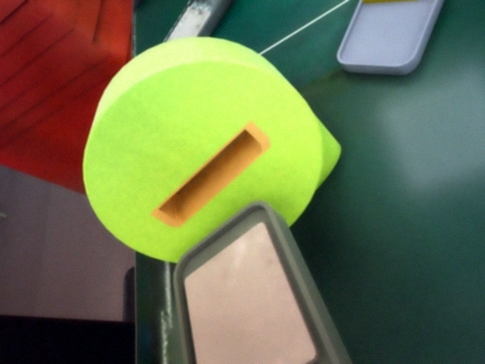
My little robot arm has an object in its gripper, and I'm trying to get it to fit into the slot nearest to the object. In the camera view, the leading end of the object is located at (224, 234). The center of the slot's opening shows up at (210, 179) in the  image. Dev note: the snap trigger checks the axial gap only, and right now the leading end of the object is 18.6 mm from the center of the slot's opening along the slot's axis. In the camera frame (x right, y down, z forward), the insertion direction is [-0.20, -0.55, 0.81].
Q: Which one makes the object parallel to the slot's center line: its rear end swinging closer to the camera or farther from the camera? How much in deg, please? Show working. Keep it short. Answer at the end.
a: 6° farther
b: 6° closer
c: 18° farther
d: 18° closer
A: If it were straight, the object would be seen about 43° from end-on
It's seen about 49° from end-on
Its rear end leans 49 - 43 = 6° farther from the camera, so its leading end points closer to the camera
So: b

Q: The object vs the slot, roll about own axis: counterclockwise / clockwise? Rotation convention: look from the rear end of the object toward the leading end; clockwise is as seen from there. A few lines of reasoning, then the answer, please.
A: Across its leading end, its midline runs from (187, 262) to (263, 204)
Matched to the slot, that would run from (188, 262) to (262, 204)
So it's rolled about 2° clockwise
So: clockwise

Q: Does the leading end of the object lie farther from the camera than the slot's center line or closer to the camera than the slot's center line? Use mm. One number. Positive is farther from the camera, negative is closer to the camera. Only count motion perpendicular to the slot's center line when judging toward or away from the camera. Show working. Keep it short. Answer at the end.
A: Leading end at (224, 234), slot at (210, 179)
Gap along the axis ≈ 18.6 mm
Pushed straight in, it lands at (217, 207)
Its miss has a component of 28.4 px farther from the camera
Scale that way ≈ 1.87 px/mm
Offset = 28.4 / 1.87 = 15.2 mm
So: +15.2

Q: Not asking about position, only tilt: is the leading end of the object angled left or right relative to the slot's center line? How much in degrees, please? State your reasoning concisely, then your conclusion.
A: Leading end at (224, 234)
50 mm back along its center line: (258, 355)
If it were straight, that would be at (252, 347)
The difference has a component of 4.5 px right
At about 3.35 px/mm, that's 4.5 / 3.35 = 1.3 mm
Its rear end leans asin(1.3 / 50) = 1° that way, so its leading end points left
So: left, 1°

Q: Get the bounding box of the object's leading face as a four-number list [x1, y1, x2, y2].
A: [178, 198, 271, 267]

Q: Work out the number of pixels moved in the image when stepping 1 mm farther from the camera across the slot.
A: 2.0

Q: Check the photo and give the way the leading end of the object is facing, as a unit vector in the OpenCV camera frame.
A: [-0.24, -0.63, 0.74]

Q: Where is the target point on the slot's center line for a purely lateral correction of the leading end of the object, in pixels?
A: (217, 205)
